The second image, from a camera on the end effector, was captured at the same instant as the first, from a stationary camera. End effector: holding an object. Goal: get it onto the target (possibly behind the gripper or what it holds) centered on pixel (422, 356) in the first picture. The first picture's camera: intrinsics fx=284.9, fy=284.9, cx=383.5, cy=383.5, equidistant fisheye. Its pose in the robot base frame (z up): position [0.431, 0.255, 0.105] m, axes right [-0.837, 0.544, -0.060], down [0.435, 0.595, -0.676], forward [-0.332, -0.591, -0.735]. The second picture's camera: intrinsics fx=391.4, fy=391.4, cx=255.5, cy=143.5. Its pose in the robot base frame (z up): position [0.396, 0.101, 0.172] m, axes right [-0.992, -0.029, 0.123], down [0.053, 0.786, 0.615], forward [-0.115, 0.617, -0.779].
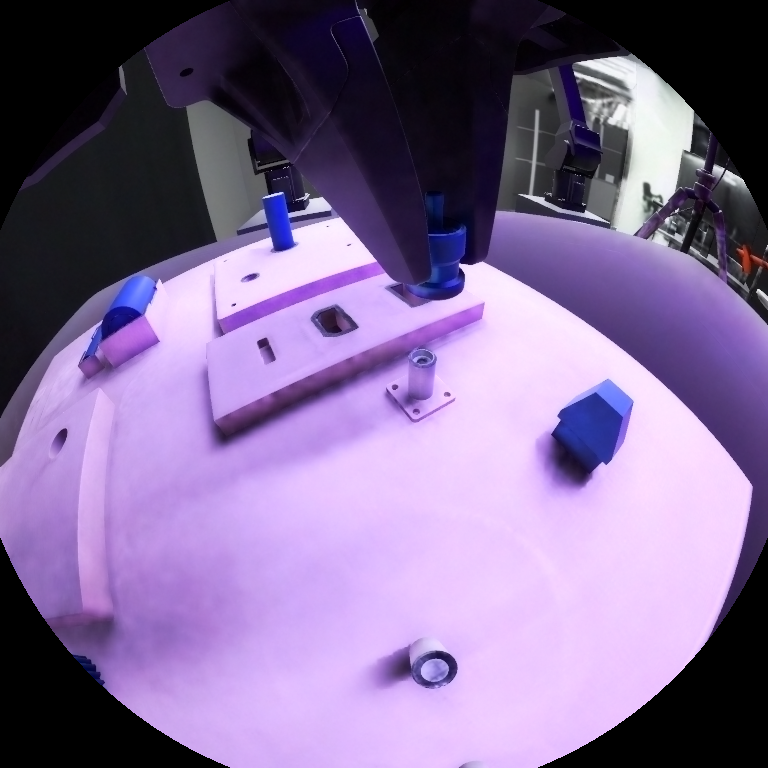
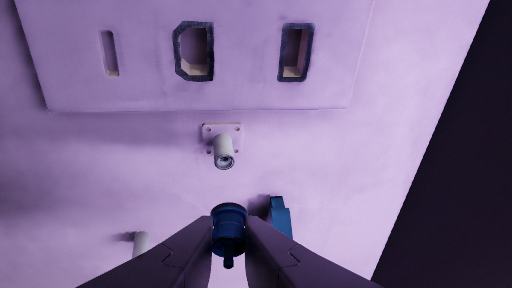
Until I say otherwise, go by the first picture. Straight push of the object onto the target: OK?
Not yet. Tilt the object's rear end 5.2 deg further from the camera, pivoting on its leading end. Move the object 2 mm to the left and 2 mm further from the camera. Then guide it straight on.
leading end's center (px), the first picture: (434, 284)
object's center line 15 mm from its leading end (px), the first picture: (434, 224)
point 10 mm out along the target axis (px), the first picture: (423, 329)
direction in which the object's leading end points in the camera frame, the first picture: [0.10, 0.61, 0.79]
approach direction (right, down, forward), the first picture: [0.06, 0.68, 0.73]
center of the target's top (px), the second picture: (224, 162)
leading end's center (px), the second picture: (229, 213)
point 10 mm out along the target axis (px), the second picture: (225, 179)
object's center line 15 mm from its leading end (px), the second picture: (228, 248)
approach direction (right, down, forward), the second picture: [-0.12, -0.62, 0.78]
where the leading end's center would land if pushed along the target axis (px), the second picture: (224, 168)
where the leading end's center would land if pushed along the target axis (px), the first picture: (429, 362)
